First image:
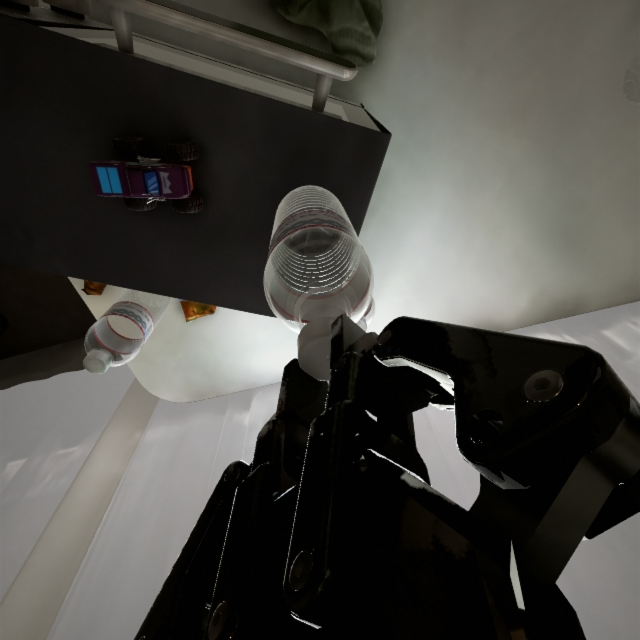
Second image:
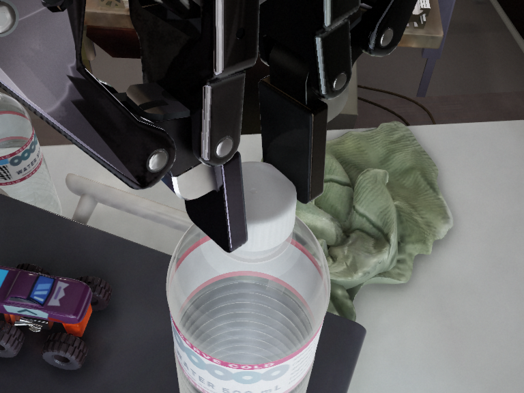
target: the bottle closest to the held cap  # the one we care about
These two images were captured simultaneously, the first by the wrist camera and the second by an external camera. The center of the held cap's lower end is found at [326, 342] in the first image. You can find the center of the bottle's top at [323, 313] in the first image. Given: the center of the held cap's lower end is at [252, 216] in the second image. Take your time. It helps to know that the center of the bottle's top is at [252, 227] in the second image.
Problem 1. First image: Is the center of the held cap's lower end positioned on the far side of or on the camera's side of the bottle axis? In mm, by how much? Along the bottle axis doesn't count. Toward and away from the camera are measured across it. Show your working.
The first image: leading end at [326, 342], bottle at [323, 313]
The second image: leading end at [252, 216], bottle at [252, 227]
Let g be the gap along the axis, d the offset away from the first image's camera, and s the offset to the right in the first image
s ≈ -0.2 mm
In the first image it looks 13.6 mm out along the axis: 0.49 g + 0.87 d = 13.6
In the second image it looks 3.5 mm out along the axis: 0.61 g - 0.79 d + 0.02 s = 3.5
Solving: g = 15.0 mm, d = 7.2 mm
=> 7.2 mm to the far side
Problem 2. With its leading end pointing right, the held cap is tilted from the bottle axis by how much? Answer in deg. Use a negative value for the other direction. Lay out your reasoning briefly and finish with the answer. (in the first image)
Leading end at [326, 342]
10 mm back along its center line: [327, 354]
If it were straight, that would be at [327, 354]
The difference has a component of 0.1 px left
At about 2.24 px/mm, that's 0.1 / 2.24 = 0.0 mm
Its rear end leans asin(0.0 / 10) = 0° that way
=> 0
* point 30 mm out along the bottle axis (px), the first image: [327, 348]
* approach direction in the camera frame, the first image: [-0.05, -0.51, 0.86]
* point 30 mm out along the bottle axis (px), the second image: [254, 169]
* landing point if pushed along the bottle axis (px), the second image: [251, 244]
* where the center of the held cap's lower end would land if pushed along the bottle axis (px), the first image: [324, 325]
